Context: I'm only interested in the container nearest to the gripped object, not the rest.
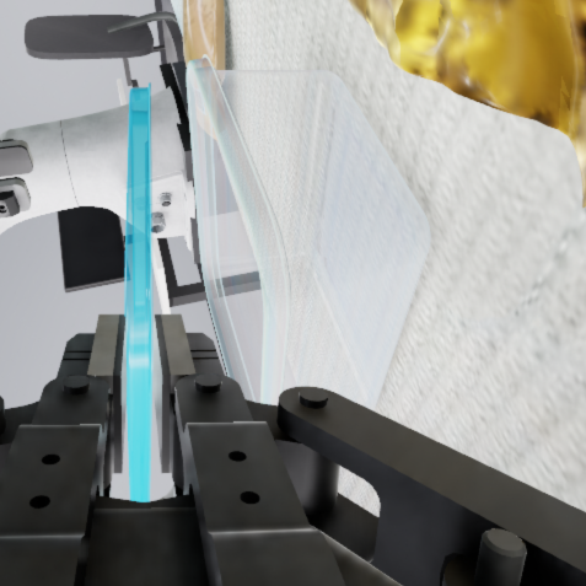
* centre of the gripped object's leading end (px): [149, 316]
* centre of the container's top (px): [223, 278]
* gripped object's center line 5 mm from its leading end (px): [136, 316]
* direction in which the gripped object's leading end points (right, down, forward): [1.00, 0.00, 0.04]
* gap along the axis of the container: 30.6 mm
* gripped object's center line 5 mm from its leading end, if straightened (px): [136, 319]
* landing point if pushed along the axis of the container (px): [231, 300]
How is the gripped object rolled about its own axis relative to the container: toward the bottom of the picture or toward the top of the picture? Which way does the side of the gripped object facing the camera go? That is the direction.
up
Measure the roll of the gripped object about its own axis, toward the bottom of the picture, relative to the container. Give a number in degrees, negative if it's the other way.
-2
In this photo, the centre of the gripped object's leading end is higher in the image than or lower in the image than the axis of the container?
lower
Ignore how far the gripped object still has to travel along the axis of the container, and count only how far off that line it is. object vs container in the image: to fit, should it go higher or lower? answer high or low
high
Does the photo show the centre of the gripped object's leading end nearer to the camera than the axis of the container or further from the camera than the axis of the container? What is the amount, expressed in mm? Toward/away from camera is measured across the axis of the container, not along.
Can't tell exactly from this view: somewhere between 22.0 mm nearer and 6.0 mm nearer. A closer look or another angle would help.
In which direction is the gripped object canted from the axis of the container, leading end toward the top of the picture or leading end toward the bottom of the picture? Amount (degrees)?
down, 11 degrees
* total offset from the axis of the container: 14.0 mm
